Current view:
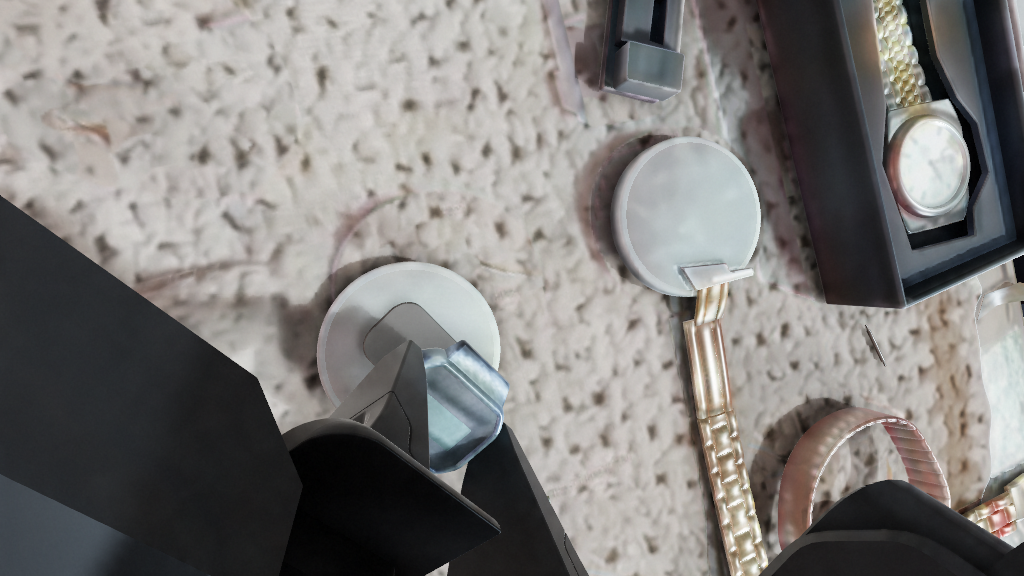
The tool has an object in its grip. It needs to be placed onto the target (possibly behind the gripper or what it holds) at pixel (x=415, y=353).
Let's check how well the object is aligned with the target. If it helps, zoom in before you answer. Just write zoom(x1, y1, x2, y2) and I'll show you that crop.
zoom(270, 220, 570, 520)
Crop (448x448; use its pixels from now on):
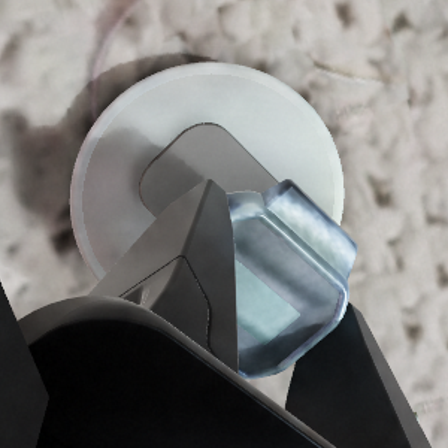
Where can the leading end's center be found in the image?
(245, 276)
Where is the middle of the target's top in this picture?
(217, 198)
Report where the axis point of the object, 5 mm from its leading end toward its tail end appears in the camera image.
(249, 292)
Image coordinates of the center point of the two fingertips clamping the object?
(256, 255)
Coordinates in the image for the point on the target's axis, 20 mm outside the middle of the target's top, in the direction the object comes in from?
(227, 213)
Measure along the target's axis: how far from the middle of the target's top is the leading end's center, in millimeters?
Unclear from nearly end-on: probably 11 to 30 mm. A side view would settle it.
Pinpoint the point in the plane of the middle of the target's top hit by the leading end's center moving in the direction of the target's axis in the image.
(233, 253)
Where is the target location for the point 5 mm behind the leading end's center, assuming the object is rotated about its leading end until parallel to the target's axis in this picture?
(248, 282)
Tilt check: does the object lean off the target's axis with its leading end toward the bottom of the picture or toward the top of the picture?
Up
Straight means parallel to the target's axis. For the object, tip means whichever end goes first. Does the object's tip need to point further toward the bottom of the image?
Yes
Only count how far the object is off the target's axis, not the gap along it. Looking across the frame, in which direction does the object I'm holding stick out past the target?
To the right.
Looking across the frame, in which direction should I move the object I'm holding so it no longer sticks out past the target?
To the left.
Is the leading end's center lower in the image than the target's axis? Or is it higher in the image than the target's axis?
Lower
